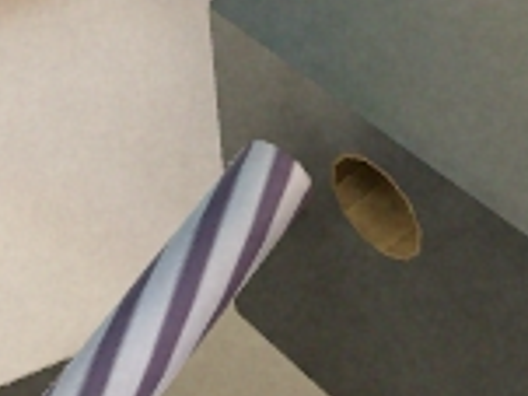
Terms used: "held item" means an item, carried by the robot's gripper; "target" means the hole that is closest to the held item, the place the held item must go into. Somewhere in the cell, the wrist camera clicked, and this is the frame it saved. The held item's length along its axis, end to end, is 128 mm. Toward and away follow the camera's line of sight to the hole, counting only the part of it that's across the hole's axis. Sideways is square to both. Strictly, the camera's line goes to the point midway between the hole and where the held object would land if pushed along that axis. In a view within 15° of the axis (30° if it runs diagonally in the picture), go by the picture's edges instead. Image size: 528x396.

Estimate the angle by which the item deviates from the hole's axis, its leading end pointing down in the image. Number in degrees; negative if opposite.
-14.7
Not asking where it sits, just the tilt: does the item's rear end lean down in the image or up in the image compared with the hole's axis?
Down
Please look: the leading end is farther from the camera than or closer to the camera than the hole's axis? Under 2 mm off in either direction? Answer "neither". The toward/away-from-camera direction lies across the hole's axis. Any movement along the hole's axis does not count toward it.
Farther
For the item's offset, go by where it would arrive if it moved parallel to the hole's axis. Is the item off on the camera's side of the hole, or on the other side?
the other side
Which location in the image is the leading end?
[279, 168]
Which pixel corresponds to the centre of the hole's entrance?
[374, 207]
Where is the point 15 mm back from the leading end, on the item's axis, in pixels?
[179, 296]
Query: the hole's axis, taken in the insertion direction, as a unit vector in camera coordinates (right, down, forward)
[0.76, -0.49, 0.43]
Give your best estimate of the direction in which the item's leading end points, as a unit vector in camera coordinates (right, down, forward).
[0.58, -0.68, 0.45]
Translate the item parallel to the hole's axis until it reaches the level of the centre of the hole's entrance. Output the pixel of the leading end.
[302, 151]
